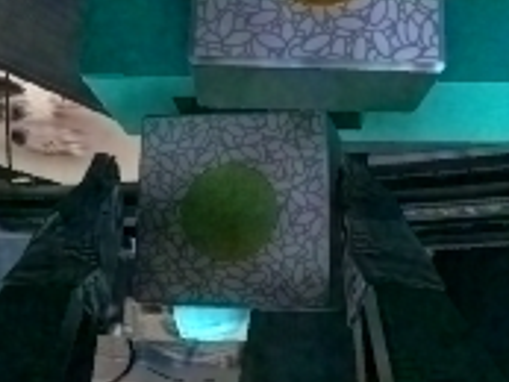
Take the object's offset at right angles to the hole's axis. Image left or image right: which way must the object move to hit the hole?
Image right
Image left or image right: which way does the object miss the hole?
Image left
